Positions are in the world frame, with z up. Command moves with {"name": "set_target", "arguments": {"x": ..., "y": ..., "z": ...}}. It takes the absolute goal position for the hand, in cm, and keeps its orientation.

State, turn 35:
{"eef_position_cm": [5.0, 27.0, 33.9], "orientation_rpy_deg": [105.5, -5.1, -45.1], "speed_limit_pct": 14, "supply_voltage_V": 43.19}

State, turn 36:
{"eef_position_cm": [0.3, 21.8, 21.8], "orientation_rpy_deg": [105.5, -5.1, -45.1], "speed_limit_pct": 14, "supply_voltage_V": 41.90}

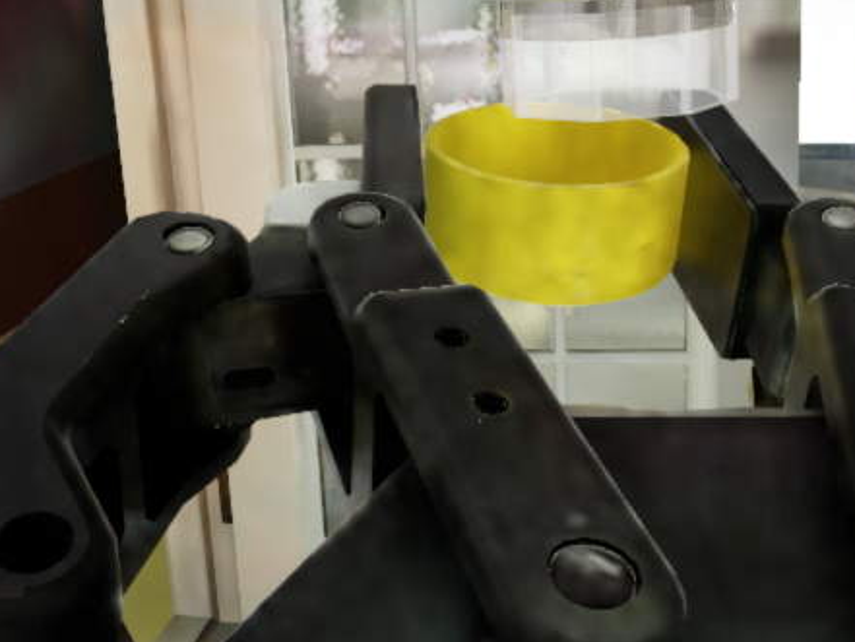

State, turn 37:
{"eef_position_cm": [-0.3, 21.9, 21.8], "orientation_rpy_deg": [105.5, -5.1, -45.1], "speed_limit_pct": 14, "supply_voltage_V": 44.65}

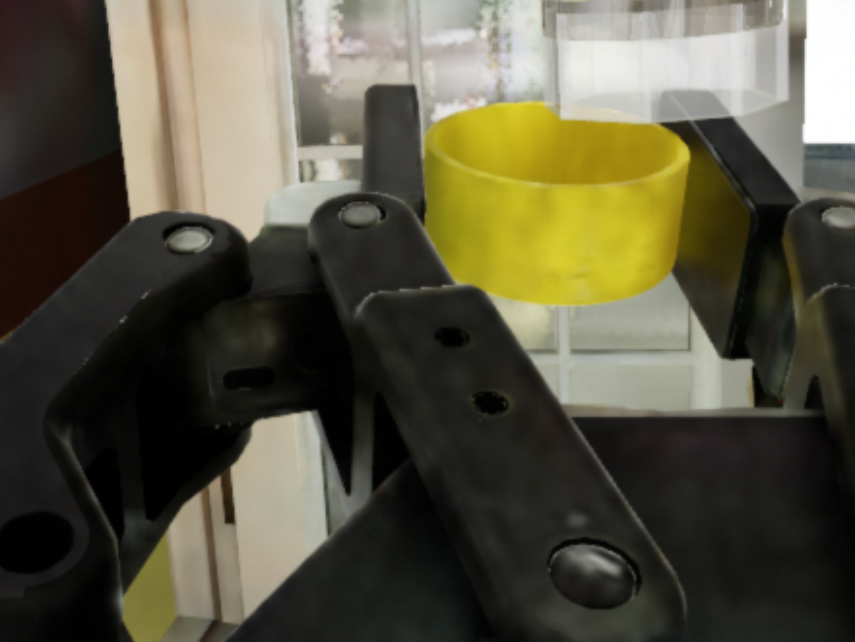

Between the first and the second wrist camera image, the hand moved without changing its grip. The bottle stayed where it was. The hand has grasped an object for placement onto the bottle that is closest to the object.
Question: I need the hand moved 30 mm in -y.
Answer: {"name": "set_target", "arguments": {"x": -0.3, "y": 18.9, "z": 21.8}}
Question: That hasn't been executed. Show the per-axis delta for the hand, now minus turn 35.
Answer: [-5.3, -5.1, -12.1]
